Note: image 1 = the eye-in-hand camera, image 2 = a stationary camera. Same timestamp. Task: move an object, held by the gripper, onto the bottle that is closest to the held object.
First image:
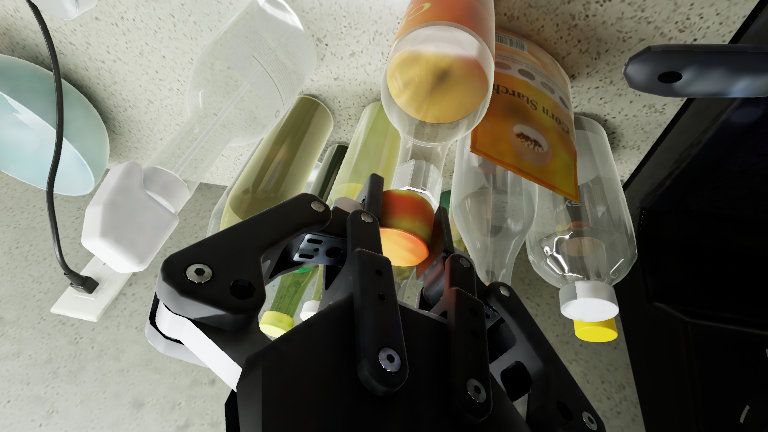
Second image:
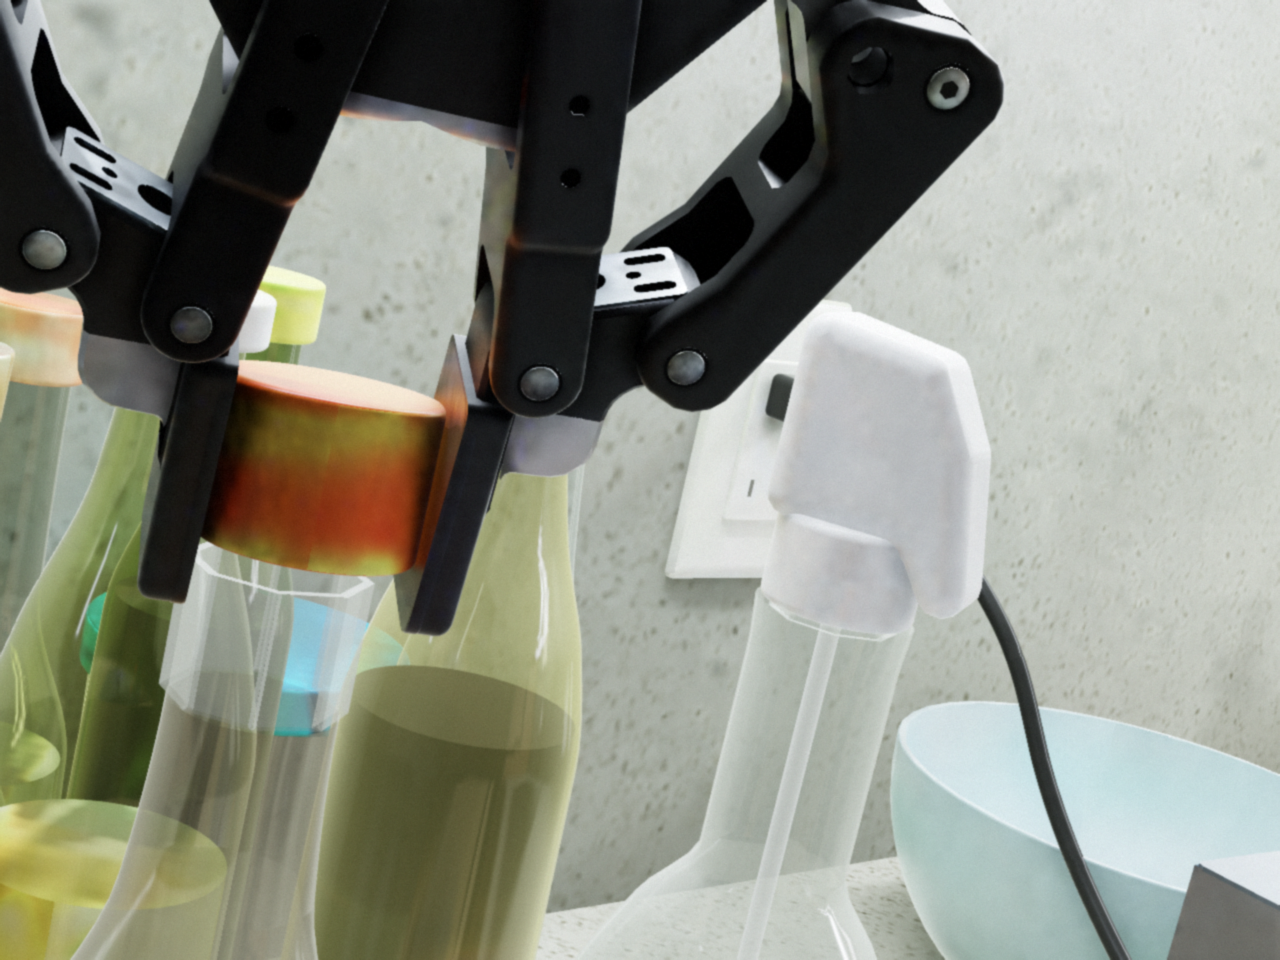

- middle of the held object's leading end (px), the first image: (403, 209)
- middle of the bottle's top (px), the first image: (412, 205)
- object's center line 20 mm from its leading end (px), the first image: (394, 244)
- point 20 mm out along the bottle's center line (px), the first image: (405, 238)
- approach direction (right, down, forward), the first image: [0.20, -0.77, 0.61]
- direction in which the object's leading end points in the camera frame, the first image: [0.22, -0.78, 0.58]
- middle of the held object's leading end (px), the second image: (303, 546)
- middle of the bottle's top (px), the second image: (280, 567)
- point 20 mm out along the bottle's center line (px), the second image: (308, 424)
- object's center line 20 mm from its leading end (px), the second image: (330, 404)
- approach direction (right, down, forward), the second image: [-0.22, 0.96, 0.18]
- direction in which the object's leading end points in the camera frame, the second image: [-0.21, 0.97, 0.15]
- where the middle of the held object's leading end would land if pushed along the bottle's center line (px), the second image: (299, 564)
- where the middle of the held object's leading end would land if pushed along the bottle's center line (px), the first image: (403, 205)

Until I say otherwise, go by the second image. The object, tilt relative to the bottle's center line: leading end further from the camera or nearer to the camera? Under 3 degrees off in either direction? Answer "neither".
neither

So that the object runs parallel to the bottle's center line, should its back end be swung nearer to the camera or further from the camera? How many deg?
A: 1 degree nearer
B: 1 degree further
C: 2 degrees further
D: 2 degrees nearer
D

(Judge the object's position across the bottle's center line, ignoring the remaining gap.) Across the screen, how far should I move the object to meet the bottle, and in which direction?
3 mm to the left

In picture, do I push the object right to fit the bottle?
No

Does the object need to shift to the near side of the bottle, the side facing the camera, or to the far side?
near

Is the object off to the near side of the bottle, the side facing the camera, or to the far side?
far
